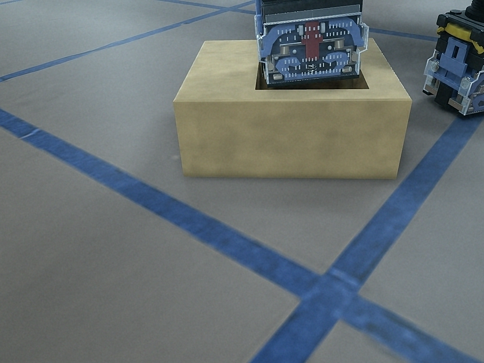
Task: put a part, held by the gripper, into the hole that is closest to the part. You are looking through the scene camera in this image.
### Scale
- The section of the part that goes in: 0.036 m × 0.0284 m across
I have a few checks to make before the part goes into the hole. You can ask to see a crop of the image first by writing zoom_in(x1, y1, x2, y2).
zoom_in(240, 0, 450, 210)
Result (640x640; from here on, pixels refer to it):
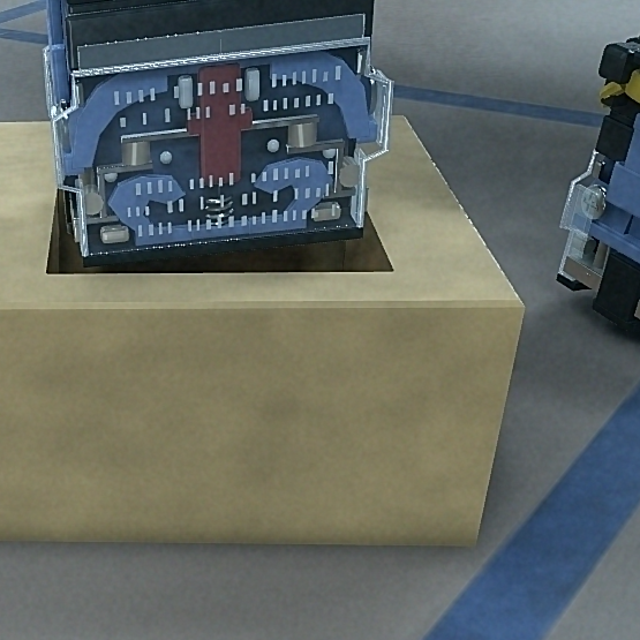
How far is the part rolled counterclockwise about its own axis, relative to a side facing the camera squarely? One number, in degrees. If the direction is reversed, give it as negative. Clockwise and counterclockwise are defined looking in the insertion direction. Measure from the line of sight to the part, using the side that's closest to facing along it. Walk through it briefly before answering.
Across its bottom, its midline runs from [66, 223] to [346, 193]
Square to the camera, that would run from [66, 216] to [349, 199]
So it's rolled about 7° counterclockwise
Answer: +7
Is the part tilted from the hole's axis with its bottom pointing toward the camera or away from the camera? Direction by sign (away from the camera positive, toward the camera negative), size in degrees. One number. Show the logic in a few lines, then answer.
Bottom at [205, 208]
20 mm back along its center line: [202, 37]
If it were straight, that would be at [214, 35]
The difference has a component of 1.7 px toward the camera
At about 2.09 px/mm, that's 1.7 / 2.09 = 0.8 mm
Its back end leans asin(0.8 / 20) = 2° that way, so its bottom points away from the camera
Answer: +2
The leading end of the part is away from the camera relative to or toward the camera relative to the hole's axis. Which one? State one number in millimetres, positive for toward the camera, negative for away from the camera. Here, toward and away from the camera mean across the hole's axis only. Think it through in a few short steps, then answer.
Bottom at [205, 208], hole at [210, 223]
Gap along the axis ≈ 2.0 mm
Pushed straight in, it lands at [204, 223]
Its miss has a component of 0.4 px toward the camera
Scale that way ≈ 2.9 px/mm
Offset = 0.4 / 2.9 = 0.1 mm
Answer: +0.1
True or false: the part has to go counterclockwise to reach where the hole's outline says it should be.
False.
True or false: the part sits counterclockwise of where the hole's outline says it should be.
True.
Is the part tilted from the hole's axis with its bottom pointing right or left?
right
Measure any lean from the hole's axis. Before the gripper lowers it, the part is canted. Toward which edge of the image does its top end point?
Left
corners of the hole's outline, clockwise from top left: [57, 183], [353, 179], [394, 271], [45, 274]
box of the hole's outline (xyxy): [45, 179, 394, 274]
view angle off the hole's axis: 70 degrees
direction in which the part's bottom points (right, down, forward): [0.11, 0.80, 0.59]
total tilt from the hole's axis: 4 degrees
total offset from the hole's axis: 0.7 mm
